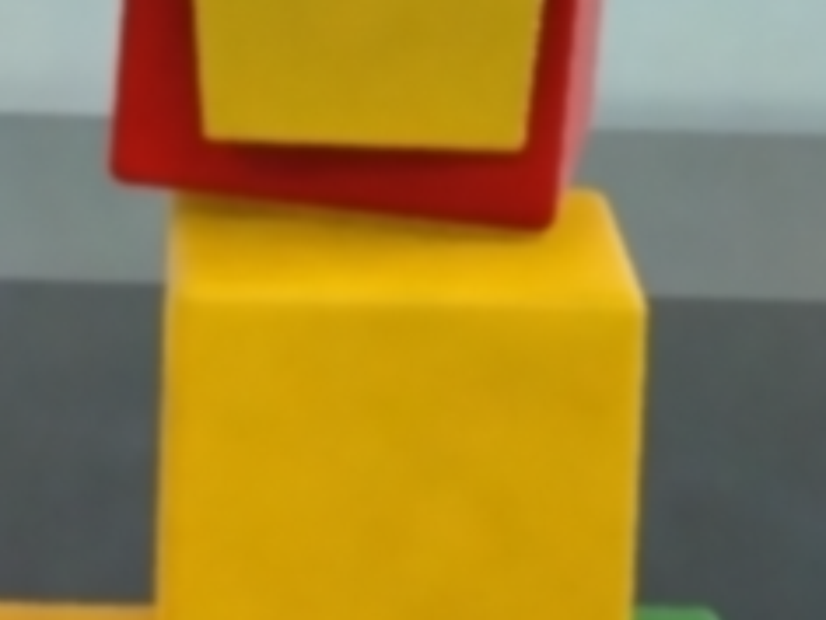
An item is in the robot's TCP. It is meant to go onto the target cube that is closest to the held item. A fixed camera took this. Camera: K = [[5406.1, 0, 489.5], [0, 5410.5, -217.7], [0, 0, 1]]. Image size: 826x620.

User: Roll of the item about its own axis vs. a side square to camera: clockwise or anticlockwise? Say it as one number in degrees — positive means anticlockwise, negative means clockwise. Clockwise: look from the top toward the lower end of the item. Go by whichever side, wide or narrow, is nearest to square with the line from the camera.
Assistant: -6
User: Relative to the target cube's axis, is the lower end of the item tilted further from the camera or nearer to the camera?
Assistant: further
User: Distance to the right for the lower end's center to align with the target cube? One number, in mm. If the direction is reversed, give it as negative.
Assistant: 3.1
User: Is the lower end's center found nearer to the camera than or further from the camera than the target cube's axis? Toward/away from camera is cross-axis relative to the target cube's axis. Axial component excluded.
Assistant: further
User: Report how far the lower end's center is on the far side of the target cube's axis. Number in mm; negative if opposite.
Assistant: 15.5
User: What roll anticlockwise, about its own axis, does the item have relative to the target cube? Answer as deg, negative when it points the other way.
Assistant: -10
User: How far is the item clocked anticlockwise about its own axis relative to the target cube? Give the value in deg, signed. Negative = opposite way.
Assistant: -10
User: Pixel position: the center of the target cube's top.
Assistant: (399, 233)
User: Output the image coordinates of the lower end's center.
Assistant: (356, 155)
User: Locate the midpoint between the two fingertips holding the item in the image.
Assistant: (357, 74)
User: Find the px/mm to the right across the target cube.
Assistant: 15.2
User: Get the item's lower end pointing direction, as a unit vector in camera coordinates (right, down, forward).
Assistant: [-0.09, 0.98, 0.20]
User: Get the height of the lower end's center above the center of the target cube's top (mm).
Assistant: 1.7
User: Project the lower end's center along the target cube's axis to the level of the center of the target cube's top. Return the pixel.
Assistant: (356, 178)
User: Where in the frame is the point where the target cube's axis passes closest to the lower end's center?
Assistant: (400, 209)
